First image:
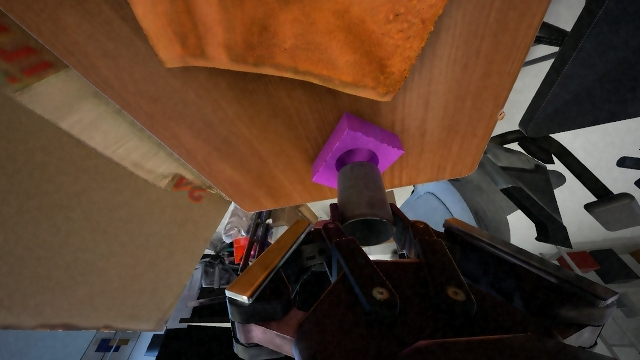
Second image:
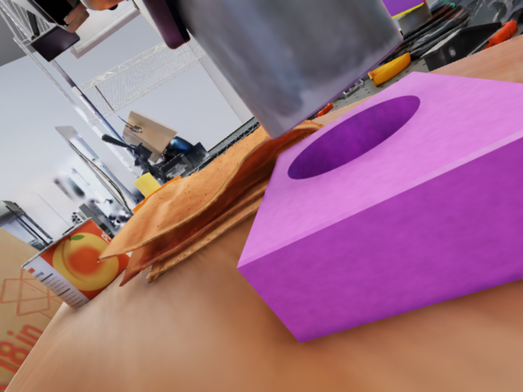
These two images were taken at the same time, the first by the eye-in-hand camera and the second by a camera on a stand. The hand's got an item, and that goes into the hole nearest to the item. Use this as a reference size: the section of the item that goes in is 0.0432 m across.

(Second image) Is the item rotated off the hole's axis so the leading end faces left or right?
right
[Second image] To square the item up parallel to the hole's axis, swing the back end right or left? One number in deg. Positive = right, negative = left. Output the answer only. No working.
+4
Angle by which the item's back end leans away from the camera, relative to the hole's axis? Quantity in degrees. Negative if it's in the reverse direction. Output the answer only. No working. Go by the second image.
+4
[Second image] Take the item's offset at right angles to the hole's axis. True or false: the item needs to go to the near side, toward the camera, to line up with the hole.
False
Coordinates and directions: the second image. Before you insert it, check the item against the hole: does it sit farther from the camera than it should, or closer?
Closer
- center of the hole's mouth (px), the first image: (356, 164)
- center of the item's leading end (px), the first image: (358, 177)
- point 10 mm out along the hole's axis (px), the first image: (357, 171)
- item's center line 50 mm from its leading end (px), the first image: (364, 220)
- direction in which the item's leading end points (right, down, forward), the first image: [0.05, -0.71, 0.70]
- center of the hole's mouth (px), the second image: (345, 137)
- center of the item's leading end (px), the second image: (330, 94)
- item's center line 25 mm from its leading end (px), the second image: (279, 18)
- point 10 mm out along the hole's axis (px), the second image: (330, 110)
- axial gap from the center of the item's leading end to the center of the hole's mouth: 14.3 mm
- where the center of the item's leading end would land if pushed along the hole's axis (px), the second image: (354, 135)
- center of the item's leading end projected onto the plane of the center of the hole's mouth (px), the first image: (357, 167)
